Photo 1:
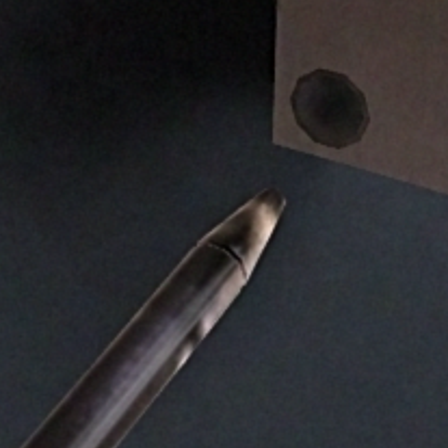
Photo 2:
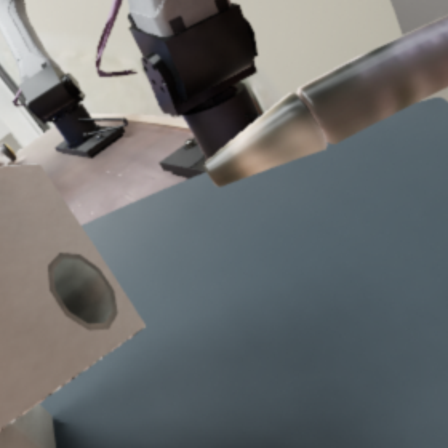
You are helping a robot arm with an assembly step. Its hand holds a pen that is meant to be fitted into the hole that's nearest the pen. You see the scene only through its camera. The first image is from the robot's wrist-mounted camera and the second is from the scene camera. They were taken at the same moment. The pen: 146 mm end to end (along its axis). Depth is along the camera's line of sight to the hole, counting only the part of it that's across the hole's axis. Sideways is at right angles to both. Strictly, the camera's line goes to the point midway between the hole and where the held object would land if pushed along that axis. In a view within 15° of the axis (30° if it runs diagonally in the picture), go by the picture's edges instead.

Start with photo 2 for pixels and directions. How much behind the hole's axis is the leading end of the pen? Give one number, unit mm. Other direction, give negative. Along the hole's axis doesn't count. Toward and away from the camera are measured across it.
2.2
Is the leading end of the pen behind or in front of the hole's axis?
Behind
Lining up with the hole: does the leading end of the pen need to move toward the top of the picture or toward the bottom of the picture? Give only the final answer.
Down
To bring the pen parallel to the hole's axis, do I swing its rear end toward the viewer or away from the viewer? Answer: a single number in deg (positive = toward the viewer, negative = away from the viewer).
9
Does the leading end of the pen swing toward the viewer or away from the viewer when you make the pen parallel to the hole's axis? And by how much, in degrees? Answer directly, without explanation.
9° away
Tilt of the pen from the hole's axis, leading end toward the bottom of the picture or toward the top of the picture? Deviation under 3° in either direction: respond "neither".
Up
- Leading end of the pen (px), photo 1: (275, 196)
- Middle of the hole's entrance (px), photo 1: (329, 109)
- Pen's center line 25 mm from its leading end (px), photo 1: (193, 297)
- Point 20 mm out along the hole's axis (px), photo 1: (285, 156)
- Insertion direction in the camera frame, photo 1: [0.58, -0.55, 0.61]
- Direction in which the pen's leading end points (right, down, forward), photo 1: [0.60, -0.65, 0.46]
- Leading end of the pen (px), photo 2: (210, 176)
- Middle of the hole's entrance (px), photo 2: (84, 290)
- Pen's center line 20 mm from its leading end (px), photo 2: (325, 111)
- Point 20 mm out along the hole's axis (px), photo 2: (167, 228)
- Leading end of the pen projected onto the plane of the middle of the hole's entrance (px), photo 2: (81, 274)
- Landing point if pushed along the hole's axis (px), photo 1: (343, 121)
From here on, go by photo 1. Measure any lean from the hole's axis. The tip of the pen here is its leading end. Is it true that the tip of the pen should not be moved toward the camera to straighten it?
Yes
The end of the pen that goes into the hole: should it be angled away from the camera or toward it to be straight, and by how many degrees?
Away from the camera, 10°
